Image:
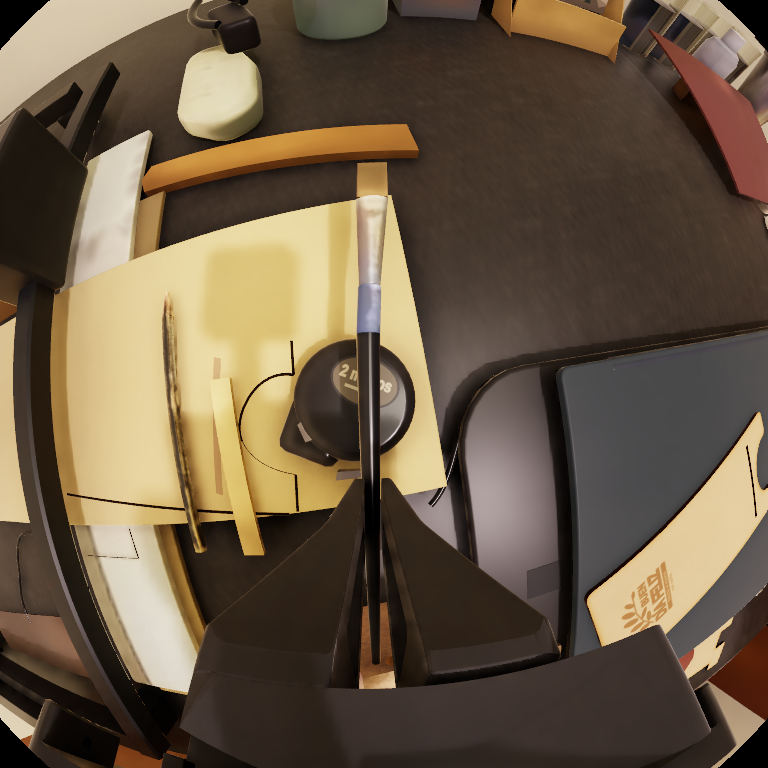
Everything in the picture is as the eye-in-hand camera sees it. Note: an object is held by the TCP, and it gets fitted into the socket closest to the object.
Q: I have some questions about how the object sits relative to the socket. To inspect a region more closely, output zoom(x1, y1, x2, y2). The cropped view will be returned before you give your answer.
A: zoom(320, 580, 430, 690)
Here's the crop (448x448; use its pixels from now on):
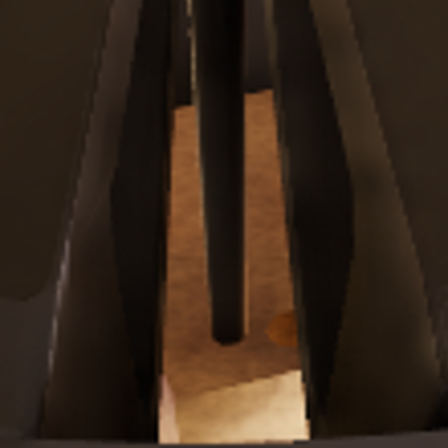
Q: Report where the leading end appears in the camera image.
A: [228, 334]
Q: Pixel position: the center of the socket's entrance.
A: [297, 328]
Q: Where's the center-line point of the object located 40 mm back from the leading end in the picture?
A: [221, 14]
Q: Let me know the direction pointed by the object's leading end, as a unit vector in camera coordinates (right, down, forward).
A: [0.01, 1.00, -0.03]
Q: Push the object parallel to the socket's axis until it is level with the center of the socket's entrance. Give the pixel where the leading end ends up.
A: [230, 348]
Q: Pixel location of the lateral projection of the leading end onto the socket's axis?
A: [296, 313]
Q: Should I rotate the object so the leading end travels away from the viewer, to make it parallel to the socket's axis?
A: no
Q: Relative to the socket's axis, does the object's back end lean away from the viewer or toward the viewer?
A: toward
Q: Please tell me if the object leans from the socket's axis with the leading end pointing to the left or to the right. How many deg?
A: left, 4°
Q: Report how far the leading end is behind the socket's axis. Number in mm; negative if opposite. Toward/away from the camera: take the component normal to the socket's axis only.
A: -2
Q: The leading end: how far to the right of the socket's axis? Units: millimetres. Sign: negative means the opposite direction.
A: -7
